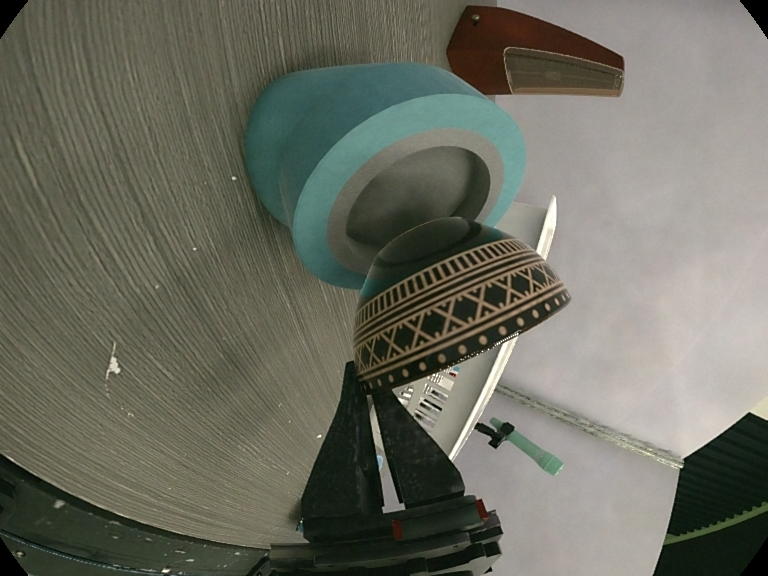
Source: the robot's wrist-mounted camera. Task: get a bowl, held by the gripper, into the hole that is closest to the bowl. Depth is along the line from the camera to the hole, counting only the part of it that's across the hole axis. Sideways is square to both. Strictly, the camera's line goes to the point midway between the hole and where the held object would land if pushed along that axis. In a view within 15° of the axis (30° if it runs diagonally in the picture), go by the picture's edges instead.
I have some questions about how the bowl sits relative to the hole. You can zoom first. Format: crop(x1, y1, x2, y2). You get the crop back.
crop(250, 90, 570, 410)
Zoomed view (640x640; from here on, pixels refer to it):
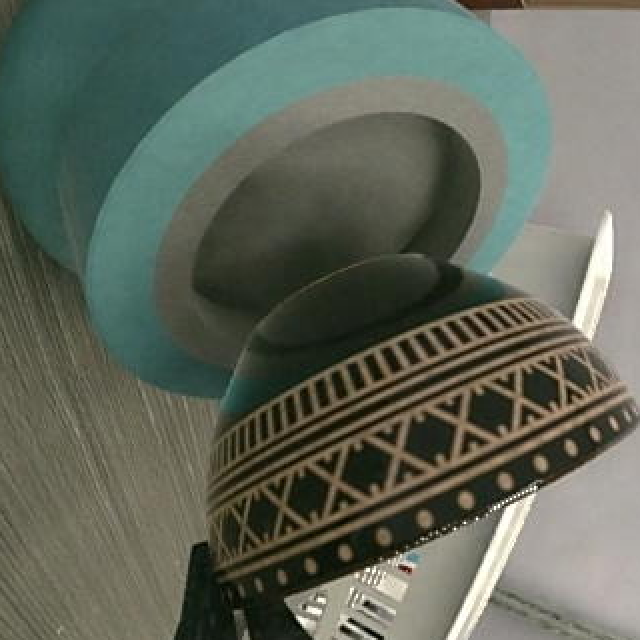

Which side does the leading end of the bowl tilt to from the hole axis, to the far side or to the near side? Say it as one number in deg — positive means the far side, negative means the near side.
-13.8

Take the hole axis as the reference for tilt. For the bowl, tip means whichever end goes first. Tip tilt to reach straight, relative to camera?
13.8° away from the camera.

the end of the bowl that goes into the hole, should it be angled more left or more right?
left

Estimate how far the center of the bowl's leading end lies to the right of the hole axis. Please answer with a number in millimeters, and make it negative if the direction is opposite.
-9.4

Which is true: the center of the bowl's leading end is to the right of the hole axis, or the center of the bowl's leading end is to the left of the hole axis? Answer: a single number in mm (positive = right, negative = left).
-9.4

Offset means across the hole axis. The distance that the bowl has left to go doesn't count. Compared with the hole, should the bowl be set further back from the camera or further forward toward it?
Further forward

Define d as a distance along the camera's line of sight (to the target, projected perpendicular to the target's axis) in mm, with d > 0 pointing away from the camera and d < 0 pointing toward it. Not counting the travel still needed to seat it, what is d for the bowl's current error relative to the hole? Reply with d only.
10.0

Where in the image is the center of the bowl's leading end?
(341,306)

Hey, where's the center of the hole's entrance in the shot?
(346,247)

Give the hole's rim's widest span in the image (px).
319 px

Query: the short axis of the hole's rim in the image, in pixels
197 px

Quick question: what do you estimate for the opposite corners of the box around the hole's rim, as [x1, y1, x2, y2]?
[191, 112, 480, 350]

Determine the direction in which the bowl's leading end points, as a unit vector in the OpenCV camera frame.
[-0.38, -0.90, 0.23]

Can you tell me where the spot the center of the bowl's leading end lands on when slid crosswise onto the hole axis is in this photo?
(360,269)

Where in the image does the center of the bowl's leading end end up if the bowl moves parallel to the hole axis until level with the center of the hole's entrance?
(327,284)
